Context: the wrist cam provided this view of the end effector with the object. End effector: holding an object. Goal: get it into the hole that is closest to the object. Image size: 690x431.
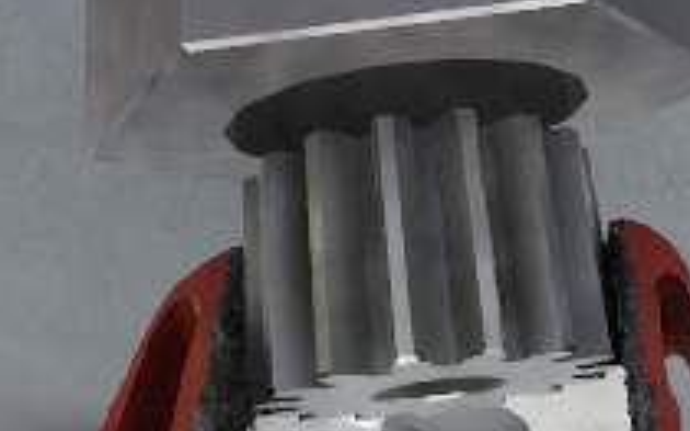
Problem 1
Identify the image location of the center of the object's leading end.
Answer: (416, 169)

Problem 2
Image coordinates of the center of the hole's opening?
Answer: (408, 119)

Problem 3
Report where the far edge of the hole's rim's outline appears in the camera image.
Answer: (413, 162)

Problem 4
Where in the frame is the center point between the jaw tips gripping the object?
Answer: (426, 240)

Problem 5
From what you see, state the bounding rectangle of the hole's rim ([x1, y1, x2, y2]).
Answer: [227, 58, 586, 167]

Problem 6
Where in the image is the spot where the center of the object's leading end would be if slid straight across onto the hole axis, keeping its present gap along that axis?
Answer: (412, 156)

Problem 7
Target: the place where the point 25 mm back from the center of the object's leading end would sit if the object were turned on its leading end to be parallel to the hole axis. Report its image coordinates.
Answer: (439, 387)

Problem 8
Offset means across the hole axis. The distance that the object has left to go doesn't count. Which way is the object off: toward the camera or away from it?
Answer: Away from the camera, 6.8 mm.

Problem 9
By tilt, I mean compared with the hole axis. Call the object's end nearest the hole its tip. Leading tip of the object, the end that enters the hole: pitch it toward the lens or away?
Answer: Toward the lens

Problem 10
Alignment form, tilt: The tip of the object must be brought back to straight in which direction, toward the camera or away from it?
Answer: The tip must be brought back 4° toward the camera.
